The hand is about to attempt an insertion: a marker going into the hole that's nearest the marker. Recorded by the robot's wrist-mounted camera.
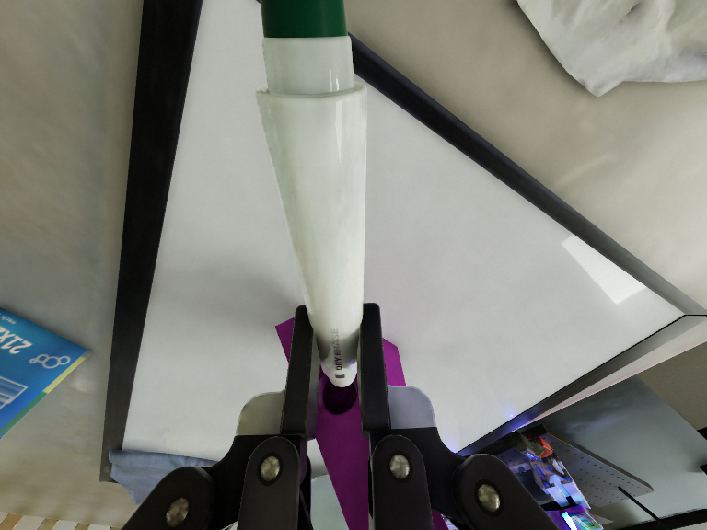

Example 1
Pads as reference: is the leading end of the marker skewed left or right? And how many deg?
0°

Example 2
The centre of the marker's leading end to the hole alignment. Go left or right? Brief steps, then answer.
Leading end at (342, 373), hole at (337, 390)
Gap along the axis ≈ 1.6 mm
Pushed straight in, it lands at (342, 373)
Its miss has a component of 4.9 px right
Scale that way ≈ 2.1 px/mm
Offset = 4.9 / 2.1 = 2.3 mm
Answer: Left

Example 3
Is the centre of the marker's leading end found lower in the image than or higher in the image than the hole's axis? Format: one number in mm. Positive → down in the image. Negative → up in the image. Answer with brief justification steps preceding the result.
Leading end at (342, 373), hole at (337, 390)
Gap along the axis ≈ 1.6 mm
Pushed straight in, it lands at (342, 373)
Its miss has a component of 16.9 px up in the image
Scale that way ≈ 2.31 px/mm
Offset = 16.9 / 2.31 = 7.3 mm
Answer: -7.3

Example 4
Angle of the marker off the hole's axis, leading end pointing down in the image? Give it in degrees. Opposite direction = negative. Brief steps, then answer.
Leading end at (342, 373)
50 mm back along its center line: (336, 313)
If it were straight, that would be at (336, 347)
The difference has a component of 35.5 px up in the image
At about 3.08 px/mm, that's 35.5 / 3.08 = 11.5 mm
Its rear end leans asin(11.5 / 50) = 13° that way, so its leading end points down in the image
Answer: 13
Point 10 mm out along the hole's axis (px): (335, 388)
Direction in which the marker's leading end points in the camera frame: [0.01, 0.71, 0.70]
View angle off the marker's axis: 22°
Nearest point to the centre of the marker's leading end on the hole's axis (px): (336, 390)
